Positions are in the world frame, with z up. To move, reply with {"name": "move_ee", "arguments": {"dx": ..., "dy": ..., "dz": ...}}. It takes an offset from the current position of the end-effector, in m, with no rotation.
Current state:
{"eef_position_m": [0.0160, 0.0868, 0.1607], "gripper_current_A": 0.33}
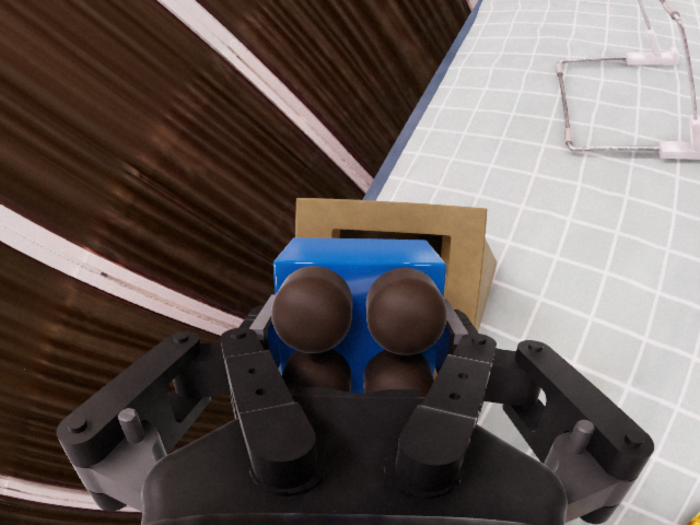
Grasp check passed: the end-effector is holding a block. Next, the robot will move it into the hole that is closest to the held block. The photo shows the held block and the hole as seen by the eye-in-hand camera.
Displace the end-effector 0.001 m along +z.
{"name": "move_ee", "arguments": {"dx": 0.0000, "dy": 0.0000, "dz": 0.0010}}
